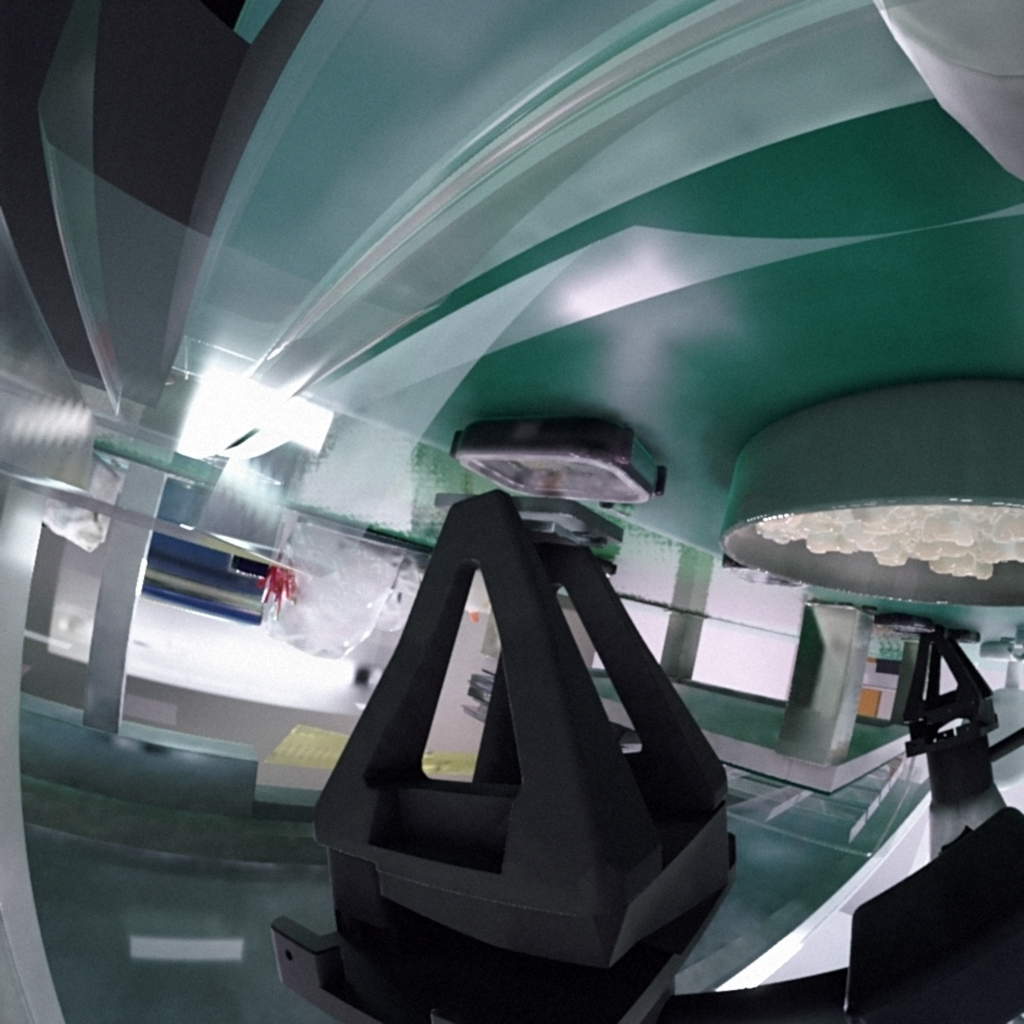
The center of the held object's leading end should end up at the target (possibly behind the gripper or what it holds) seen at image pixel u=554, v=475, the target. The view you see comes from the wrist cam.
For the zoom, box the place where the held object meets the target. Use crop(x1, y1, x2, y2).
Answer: crop(400, 350, 770, 720)
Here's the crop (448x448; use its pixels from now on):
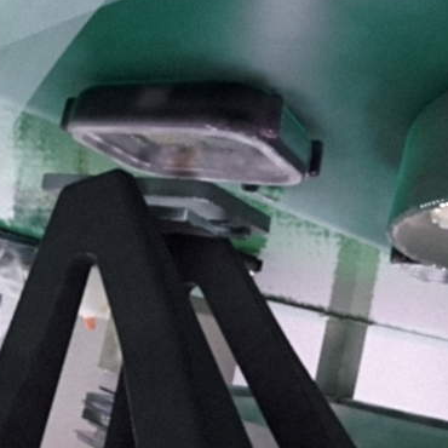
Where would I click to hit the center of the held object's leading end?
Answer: (158,196)
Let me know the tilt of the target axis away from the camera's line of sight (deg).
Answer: 75.3 degrees
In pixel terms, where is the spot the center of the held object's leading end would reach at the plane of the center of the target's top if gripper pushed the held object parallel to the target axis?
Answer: (169,144)
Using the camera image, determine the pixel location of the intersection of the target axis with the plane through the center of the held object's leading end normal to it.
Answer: (176,202)
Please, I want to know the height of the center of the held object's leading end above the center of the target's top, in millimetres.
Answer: 10.6 mm
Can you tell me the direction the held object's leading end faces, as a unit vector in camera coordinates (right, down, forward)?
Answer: [0.19, -0.97, 0.18]
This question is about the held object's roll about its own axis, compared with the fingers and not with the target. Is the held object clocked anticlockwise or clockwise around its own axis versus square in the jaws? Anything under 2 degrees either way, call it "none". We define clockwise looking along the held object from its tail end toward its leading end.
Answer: none
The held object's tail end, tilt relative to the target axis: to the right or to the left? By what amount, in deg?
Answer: right, 1.3 degrees
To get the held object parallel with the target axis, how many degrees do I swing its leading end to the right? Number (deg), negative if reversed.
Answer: +1.3
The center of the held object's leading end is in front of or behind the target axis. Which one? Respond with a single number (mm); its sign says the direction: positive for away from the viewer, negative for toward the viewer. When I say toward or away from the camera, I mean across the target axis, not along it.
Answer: -2.8
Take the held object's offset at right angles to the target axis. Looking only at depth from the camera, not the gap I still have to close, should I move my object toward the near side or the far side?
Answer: Toward the far side.
